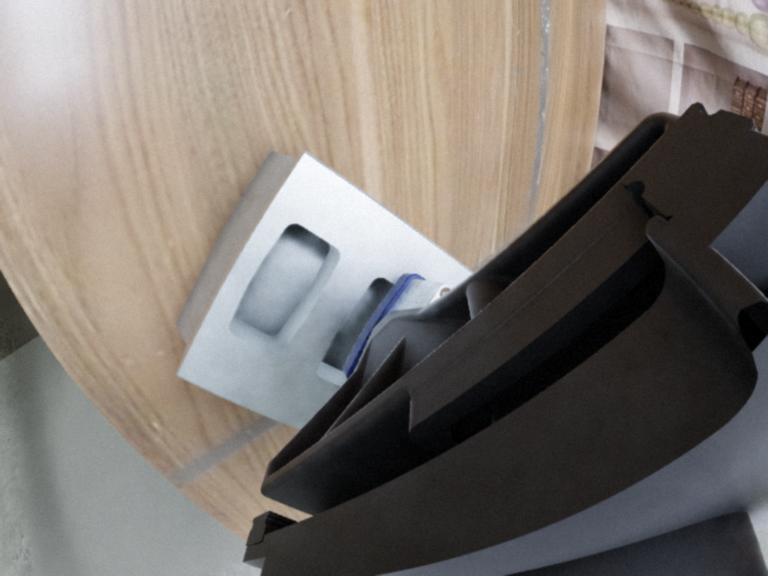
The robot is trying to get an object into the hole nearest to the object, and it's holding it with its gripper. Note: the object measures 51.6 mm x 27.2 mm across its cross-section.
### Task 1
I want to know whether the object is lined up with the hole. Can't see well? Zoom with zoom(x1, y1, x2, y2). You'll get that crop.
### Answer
zoom(270, 190, 540, 460)
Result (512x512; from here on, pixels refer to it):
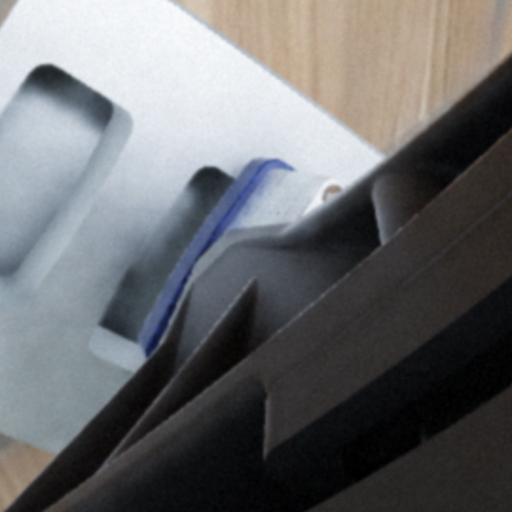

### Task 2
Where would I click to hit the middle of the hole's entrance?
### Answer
(186, 280)

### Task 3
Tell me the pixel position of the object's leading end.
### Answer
(234, 274)

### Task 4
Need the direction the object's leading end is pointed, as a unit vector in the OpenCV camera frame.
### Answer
[-0.28, -0.08, 0.96]

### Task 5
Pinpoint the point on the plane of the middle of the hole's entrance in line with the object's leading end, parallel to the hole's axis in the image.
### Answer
(223, 263)

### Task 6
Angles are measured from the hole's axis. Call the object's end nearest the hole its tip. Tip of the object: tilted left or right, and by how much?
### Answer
Right by 3.0°

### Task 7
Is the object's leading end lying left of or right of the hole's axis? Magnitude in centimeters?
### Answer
Right, 0.95 cm

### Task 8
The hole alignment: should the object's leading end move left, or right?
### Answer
Left

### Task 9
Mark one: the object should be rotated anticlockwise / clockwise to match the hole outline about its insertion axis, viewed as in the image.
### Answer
anticlockwise

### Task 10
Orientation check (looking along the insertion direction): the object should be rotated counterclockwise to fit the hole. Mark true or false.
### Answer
True

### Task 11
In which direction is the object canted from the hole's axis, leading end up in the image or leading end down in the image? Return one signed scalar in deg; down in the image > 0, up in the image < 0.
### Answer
10.7

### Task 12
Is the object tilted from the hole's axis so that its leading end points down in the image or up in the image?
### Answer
Down

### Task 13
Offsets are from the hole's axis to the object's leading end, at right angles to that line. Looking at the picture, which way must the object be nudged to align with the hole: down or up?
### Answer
Down

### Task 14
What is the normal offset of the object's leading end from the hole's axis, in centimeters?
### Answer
0.99 cm
